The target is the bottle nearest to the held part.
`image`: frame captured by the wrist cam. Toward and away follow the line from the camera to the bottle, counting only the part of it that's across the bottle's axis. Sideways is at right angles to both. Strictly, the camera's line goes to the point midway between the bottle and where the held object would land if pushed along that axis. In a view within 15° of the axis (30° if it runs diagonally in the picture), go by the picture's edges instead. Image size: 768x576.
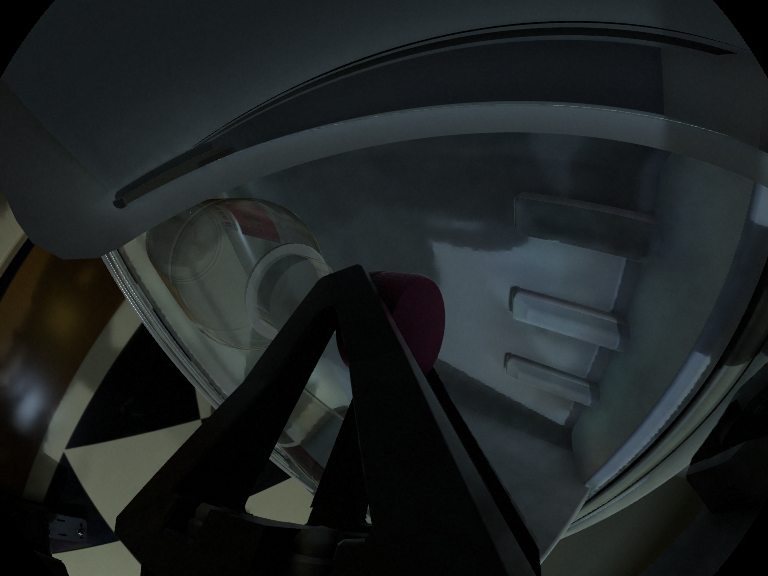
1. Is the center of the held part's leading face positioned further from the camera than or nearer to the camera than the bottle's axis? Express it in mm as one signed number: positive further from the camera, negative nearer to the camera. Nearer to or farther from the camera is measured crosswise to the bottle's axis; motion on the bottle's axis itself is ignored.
13

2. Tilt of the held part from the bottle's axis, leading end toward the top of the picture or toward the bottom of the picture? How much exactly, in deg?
down, 9 degrees
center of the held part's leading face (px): [373, 323]
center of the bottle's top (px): [307, 301]
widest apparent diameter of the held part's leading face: 106 px
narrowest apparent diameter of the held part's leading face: 67 px
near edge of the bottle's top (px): [274, 286]
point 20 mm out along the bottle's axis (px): [354, 323]
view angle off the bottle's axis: 39 degrees

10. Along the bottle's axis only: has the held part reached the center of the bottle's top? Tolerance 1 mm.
no
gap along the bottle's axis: 15 mm
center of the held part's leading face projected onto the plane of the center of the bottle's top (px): [339, 308]
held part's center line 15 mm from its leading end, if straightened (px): [415, 341]
